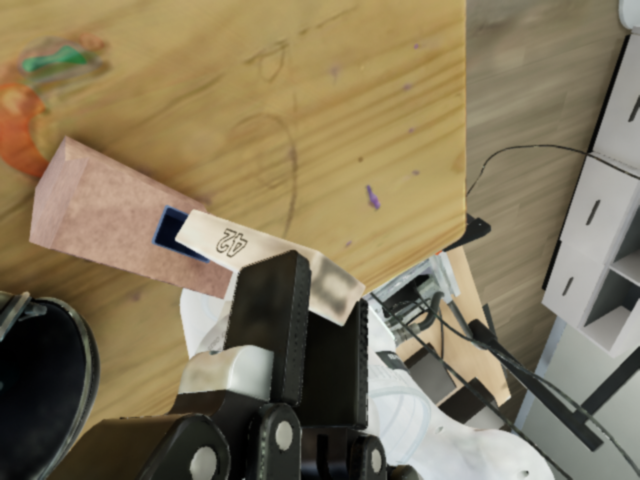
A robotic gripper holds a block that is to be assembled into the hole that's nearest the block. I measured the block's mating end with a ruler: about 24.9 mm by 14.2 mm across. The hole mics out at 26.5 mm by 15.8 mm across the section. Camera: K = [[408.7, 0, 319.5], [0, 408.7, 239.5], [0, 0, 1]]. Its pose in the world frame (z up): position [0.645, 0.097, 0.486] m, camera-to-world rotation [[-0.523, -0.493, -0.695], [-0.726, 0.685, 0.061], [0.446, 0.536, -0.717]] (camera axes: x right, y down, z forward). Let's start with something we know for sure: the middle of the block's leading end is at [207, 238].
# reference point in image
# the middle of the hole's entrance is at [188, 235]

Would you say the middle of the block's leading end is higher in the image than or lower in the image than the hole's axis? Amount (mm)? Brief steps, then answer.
Leading end at [207, 238], hole at [188, 235]
Gap along the axis ≈ 15.2 mm
Pushed straight in, it lands at [188, 235]
Its miss has a component of 0.1 px up in the image
Scale that way ≈ 2.3 px/mm
Offset = 0.1 / 2.3 = 0.0 mm
So: 0.0 mm
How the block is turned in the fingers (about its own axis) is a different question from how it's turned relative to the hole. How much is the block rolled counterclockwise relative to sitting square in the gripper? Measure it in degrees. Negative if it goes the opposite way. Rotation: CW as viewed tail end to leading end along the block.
+1
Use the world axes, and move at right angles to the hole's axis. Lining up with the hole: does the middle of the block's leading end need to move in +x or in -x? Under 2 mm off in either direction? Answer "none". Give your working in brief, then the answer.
Move down in the image ≈ 0.0 mm, along [-0.38, 0.78, 0.49]
Move away from the camera ≈ -0.2 mm, along [-0.92, -0.35, -0.16]
x: 0.0 × -0.38 + -0.2 × -0.92 = 0.2 mm
So: none
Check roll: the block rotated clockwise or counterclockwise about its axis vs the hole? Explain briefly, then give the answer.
Across its leading end, its midline runs from [198, 253] to [216, 223]
Matched to the hole, that would run from [200, 254] to [214, 222]
So it's rolled about 8° clockwise
So: Clockwise
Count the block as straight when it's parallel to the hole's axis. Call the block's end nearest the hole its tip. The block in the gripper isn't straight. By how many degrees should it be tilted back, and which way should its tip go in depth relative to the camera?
3°, tip toward the camera
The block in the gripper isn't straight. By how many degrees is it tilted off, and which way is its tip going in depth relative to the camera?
3°, tip away from the camera
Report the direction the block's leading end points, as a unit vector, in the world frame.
[-0.05, 0.39, -0.92]
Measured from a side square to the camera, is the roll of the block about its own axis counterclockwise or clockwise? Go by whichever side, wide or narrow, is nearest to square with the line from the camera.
Clockwise
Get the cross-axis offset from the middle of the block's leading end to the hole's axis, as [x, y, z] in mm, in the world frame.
[0.2, 0.1, 0.0]
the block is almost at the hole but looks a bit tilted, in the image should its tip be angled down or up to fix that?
its tip should be angled down.
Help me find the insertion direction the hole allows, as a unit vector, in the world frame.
[-0.05, 0.51, -0.86]
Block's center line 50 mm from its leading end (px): [280, 269]
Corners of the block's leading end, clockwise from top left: [192, 208], [238, 237], [221, 265], [173, 239]
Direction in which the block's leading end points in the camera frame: [-0.67, -0.20, 0.72]
